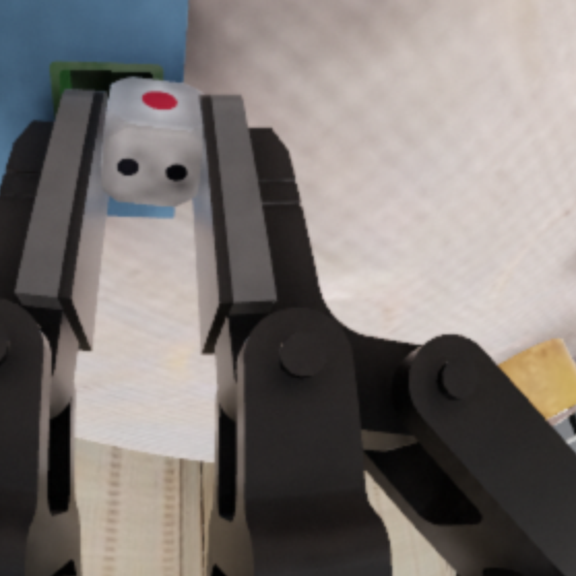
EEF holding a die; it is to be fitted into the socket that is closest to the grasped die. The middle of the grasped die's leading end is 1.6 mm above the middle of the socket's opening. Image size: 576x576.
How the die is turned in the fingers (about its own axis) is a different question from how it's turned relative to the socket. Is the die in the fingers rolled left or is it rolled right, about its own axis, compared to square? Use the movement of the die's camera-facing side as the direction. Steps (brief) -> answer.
Across its leading end, its midline runs from (108, 111) to (196, 122)
Square in the fingers, that would run from (108, 116) to (197, 118)
So it's rolled about 7° right
Answer: Right
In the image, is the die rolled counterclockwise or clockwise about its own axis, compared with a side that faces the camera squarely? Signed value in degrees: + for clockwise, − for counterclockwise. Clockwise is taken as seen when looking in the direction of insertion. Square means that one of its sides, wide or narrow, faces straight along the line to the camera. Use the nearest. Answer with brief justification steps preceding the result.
Across its leading end, its midline runs from (108, 111) to (196, 122)
Square to the camera, that would run from (108, 116) to (197, 117)
So it's rolled about 7° clockwise
Answer: 7
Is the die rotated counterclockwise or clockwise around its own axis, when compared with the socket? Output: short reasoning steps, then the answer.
Across its leading end, its midline runs from (108, 111) to (196, 122)
Matched to the socket, that would run from (108, 115) to (197, 118)
So it's rolled about 7° clockwise
Answer: Clockwise
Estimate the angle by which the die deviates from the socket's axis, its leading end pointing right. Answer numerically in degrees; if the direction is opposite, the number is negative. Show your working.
Leading end at (153, 117)
10 mm back along its center line: (152, 149)
If it were straight, that would be at (151, 152)
The difference has a component of 0.8 px right
At about 6.08 px/mm, that's 0.8 / 6.08 = 0.1 mm
Its rear end leans asin(0.1 / 10) = 1° that way, so its leading end points left
Answer: -1
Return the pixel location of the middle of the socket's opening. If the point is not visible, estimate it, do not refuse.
(107, 110)
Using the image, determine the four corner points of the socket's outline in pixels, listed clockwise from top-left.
(58, 69), (154, 72), (152, 148), (66, 144)
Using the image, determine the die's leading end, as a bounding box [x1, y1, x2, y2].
[105, 72, 205, 157]
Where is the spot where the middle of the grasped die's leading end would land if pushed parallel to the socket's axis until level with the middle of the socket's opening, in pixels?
(153, 112)
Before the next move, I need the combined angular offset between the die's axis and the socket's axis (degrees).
3
